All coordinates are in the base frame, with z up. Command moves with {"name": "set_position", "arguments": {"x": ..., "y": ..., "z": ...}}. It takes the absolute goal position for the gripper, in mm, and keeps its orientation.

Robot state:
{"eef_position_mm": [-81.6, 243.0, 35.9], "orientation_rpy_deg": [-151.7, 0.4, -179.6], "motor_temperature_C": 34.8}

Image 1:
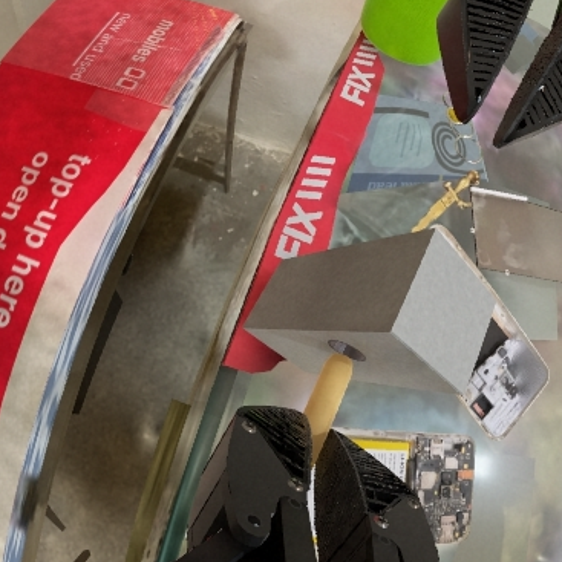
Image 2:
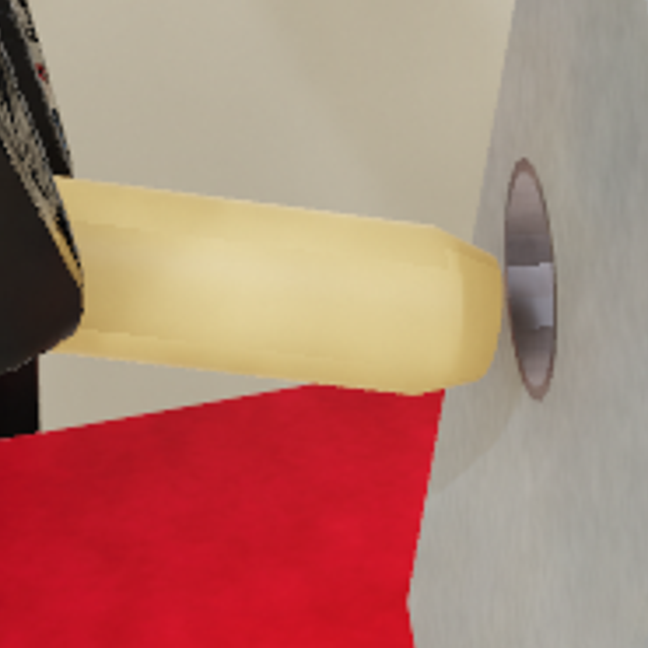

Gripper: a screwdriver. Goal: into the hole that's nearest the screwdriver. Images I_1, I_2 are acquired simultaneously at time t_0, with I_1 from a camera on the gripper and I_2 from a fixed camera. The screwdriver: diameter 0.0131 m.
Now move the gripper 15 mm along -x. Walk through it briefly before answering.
Now at [-81.6, 243.0, 35.9]
Move by [-15.0, 0.0, 0.0]
x: -81.6 - 15.0 = -96.6
y: 243.0 + 0.0 = 243.0
z: 35.9 + 0.0 = 35.9
So: {"name": "set_position", "arguments": {"x": -96.6, "y": 243.0, "z": 35.9}}
